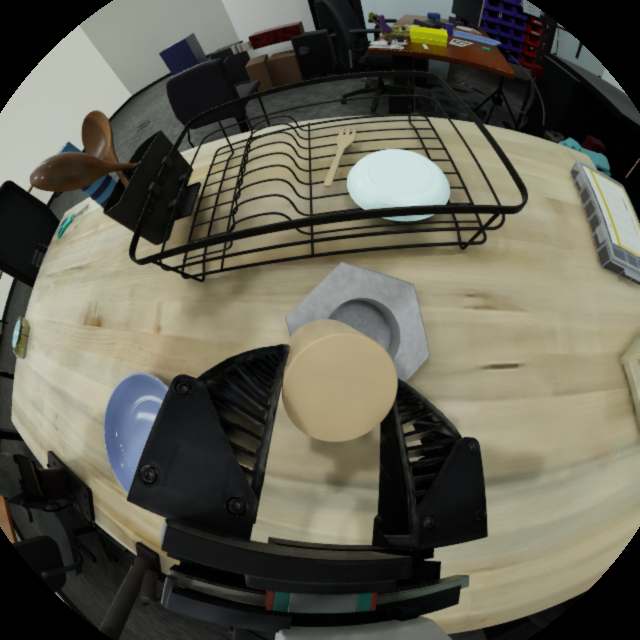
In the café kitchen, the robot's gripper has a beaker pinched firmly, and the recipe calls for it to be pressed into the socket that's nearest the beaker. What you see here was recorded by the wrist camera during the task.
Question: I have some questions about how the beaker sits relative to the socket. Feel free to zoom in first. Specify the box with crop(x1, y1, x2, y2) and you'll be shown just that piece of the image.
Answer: crop(200, 220, 450, 470)
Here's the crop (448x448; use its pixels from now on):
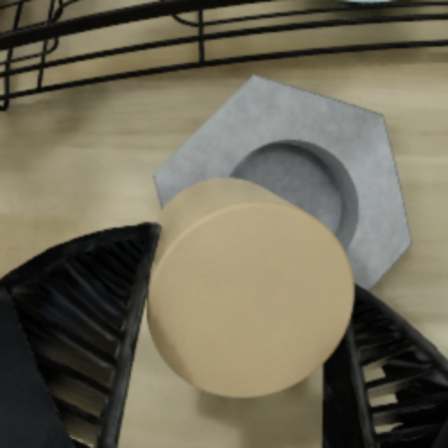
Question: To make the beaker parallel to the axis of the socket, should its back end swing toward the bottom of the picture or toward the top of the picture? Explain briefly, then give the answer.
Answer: Leading end at [223, 252]
50 mm back along its center line: [250, 299]
If it were straight, that would be at [238, 283]
The difference has a component of 16.5 px toward the bottom of the picture
At about 3.44 px/mm, that's 16.5 / 3.44 = 4.8 mm
Its back end leans asin(4.8 / 50) = 6° that way, so its leading end points toward the top of the picture
=> up
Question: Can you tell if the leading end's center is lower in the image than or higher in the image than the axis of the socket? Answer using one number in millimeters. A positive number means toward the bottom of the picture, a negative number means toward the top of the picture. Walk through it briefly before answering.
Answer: Leading end at [223, 252], socket at [291, 212]
Gap along the axis ≈ 18.5 mm
Pushed straight in, it lands at [220, 245]
Its miss has a component of 32.3 px toward the bottom of the picture
Scale that way ≈ 2.35 px/mm
Offset = 32.3 / 2.35 = 13.7 mm
=> 13.7
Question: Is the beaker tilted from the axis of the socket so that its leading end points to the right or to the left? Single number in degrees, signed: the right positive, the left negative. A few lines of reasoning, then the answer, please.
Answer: Leading end at [223, 252]
50 mm back along its center line: [250, 299]
If it were straight, that would be at [238, 283]
The difference has a component of 12.7 px to the right
At about 3.56 px/mm, that's 12.7 / 3.56 = 3.6 mm
Its back end leans asin(3.6 / 50) = 4° that way, so its leading end points to the left
=> -4
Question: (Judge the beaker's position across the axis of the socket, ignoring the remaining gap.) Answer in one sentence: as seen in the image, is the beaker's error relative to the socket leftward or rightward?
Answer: Its error is leftward.
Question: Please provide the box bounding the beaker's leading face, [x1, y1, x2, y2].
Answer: [147, 177, 296, 322]
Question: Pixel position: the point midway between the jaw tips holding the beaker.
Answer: [255, 251]
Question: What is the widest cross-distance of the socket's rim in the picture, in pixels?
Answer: 144 px
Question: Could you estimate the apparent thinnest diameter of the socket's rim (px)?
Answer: 138 px
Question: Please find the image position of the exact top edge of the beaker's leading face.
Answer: [225, 177]
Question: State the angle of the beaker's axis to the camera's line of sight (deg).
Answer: 18 deg
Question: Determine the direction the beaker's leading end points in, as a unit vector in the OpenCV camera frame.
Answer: [-0.13, -0.11, 0.98]
